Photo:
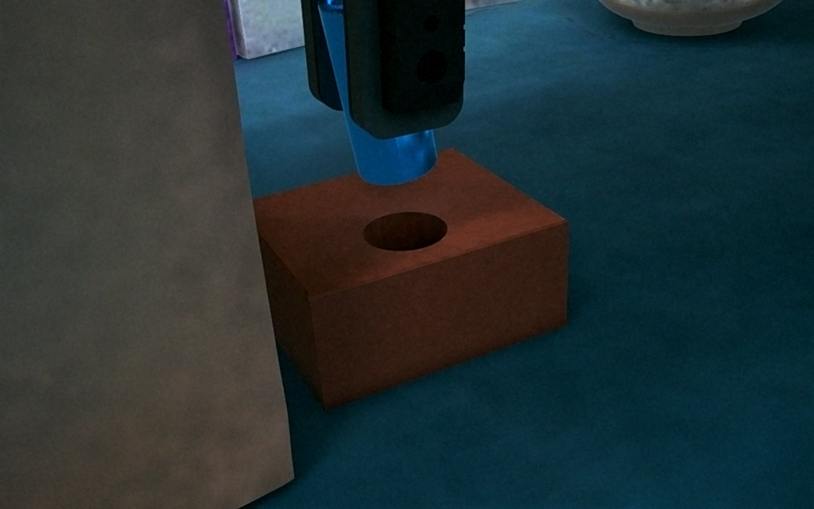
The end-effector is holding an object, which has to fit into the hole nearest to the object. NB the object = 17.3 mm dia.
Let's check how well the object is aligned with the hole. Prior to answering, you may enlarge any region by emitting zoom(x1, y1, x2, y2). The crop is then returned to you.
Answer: zoom(320, 110, 500, 290)
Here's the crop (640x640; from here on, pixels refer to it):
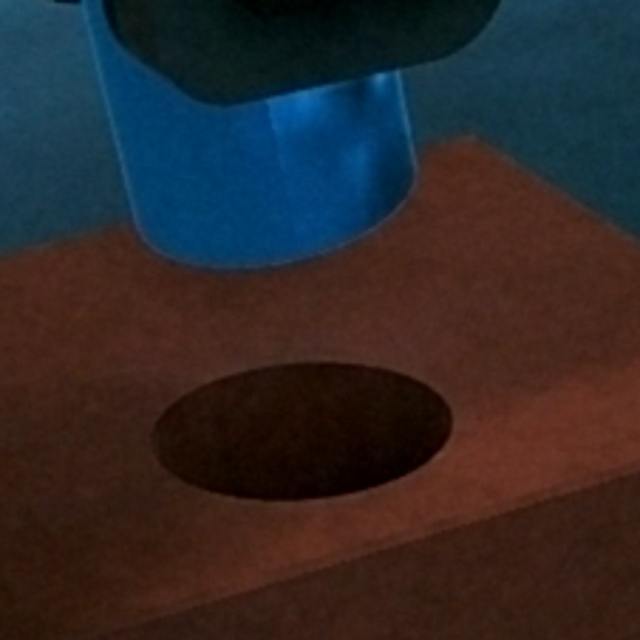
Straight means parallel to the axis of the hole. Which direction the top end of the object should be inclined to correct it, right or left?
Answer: It should be inclined to the right.
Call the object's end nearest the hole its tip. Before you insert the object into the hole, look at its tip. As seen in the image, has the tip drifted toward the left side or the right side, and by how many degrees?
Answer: The right side, 7 degrees
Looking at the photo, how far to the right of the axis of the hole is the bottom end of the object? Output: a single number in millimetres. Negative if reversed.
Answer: -0.4
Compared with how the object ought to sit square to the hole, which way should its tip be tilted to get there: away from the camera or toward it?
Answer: Toward it
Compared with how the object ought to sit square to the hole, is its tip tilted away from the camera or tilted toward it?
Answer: Away from the camera
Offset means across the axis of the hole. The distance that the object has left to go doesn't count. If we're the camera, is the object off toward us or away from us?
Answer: away from us
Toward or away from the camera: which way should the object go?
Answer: Toward the camera
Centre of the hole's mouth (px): (301, 428)
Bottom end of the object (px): (276, 198)
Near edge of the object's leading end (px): (283, 266)
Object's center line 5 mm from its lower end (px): (261, 125)
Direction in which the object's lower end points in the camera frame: [0.18, 0.82, 0.54]
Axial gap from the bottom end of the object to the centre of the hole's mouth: 12.9 mm
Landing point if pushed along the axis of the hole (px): (291, 388)
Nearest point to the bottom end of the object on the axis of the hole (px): (286, 235)
